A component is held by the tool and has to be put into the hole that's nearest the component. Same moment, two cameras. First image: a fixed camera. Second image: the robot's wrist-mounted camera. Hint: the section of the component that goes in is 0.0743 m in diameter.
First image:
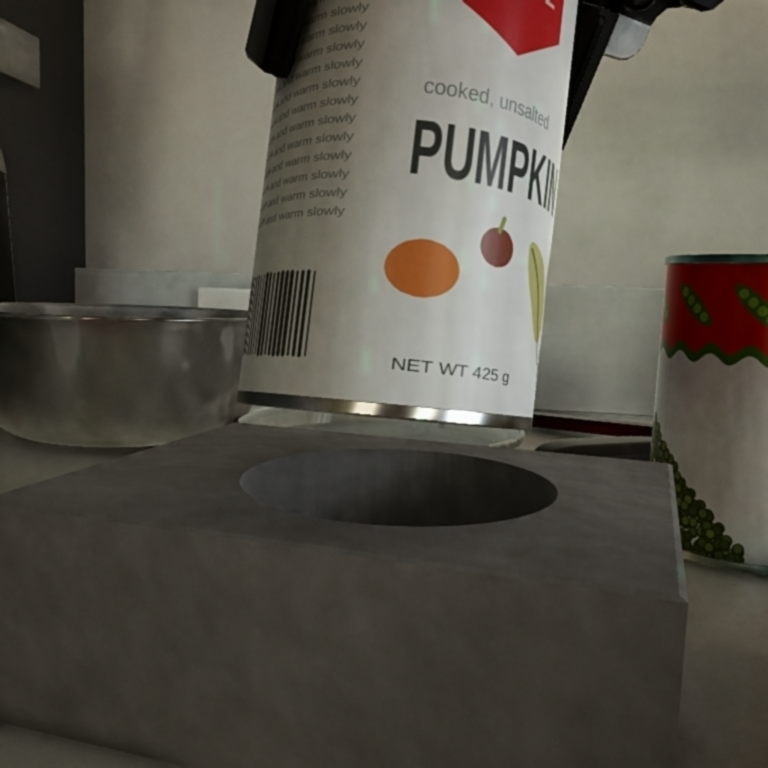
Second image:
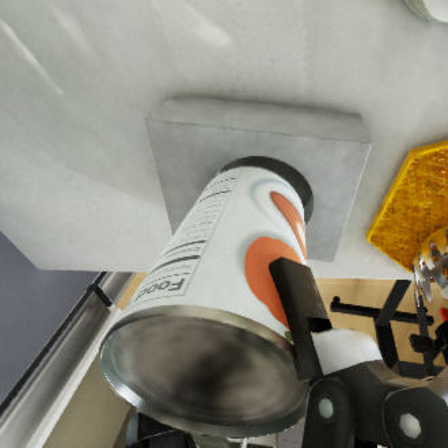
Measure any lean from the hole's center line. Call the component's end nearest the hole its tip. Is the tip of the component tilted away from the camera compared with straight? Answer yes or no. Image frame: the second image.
yes

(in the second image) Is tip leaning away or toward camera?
away

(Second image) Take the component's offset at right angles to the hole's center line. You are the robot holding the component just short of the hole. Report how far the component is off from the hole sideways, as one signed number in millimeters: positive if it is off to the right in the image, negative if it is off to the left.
-4.8 mm

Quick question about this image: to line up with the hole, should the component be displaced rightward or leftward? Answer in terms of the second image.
It should be displaced rightward.

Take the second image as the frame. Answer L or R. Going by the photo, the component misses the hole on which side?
L
